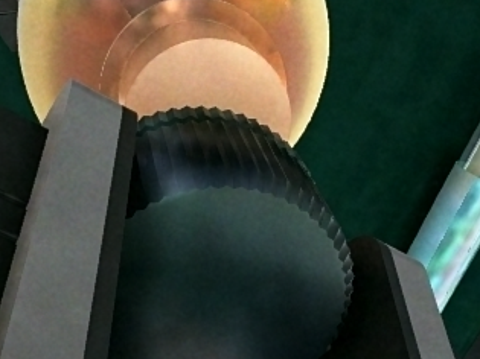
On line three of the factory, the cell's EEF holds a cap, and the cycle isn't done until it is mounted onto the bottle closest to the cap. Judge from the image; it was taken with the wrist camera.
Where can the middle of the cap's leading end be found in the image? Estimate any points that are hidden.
x=191, y=230
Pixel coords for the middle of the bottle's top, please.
x=207, y=127
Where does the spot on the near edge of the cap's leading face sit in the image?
x=149, y=113
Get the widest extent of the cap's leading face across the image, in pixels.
258 px
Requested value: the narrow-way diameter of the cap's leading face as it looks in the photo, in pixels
226 px
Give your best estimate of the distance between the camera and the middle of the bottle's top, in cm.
11.0 cm
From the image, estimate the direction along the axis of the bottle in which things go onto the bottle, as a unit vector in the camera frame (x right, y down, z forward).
[-0.13, -0.47, 0.87]
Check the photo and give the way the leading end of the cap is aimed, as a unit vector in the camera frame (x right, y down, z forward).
[-0.14, -0.51, 0.85]
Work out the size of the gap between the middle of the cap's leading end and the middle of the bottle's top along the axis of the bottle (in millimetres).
25.4 mm
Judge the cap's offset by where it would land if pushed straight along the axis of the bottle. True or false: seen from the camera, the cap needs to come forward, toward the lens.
True
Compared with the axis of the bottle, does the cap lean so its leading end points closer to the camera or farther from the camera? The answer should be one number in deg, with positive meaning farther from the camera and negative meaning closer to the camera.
-3
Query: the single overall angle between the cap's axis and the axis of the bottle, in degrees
3°
